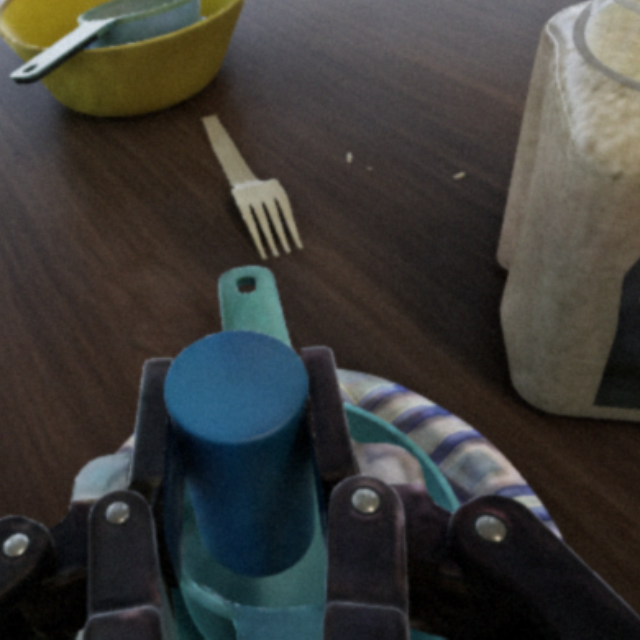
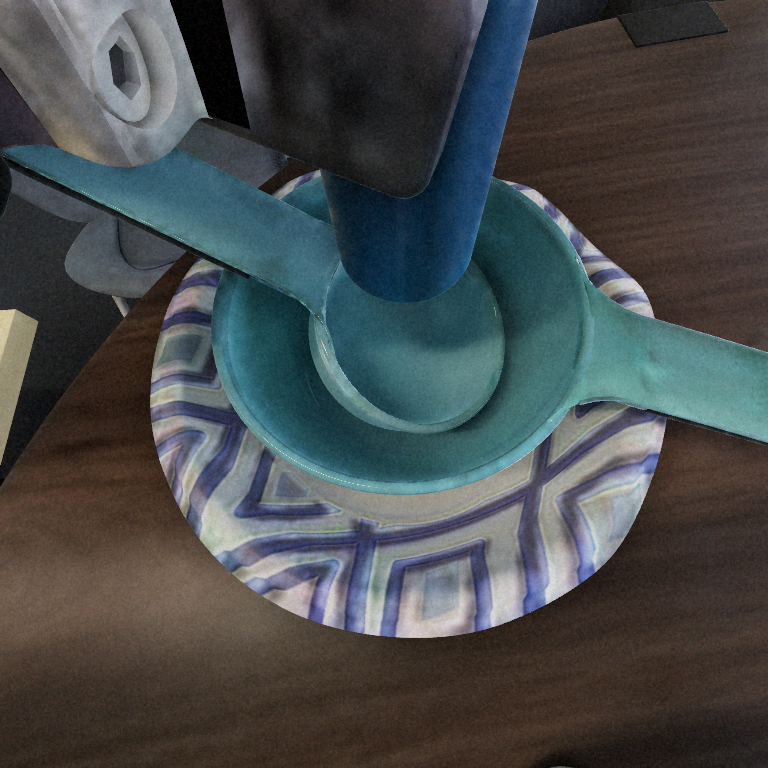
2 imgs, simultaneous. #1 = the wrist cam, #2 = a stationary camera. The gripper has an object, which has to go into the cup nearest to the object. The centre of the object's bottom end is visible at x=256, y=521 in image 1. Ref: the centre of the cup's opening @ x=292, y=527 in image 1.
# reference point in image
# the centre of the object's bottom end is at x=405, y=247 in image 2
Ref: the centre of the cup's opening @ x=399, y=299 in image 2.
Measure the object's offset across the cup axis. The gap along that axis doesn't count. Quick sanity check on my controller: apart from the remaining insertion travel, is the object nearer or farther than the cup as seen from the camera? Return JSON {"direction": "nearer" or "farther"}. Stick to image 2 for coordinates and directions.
{"direction": "farther"}

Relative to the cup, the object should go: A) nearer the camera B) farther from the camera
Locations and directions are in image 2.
A
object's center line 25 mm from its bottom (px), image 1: x=248, y=469
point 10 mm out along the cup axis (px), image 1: x=291, y=508
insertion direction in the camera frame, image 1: [0.16, 0.75, 0.64]
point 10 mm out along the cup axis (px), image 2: x=399, y=275
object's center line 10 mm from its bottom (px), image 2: x=406, y=214
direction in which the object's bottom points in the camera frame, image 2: [0.04, 0.34, 0.94]
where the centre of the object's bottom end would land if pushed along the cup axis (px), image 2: x=405, y=266
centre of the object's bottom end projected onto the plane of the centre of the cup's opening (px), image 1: x=258, y=535
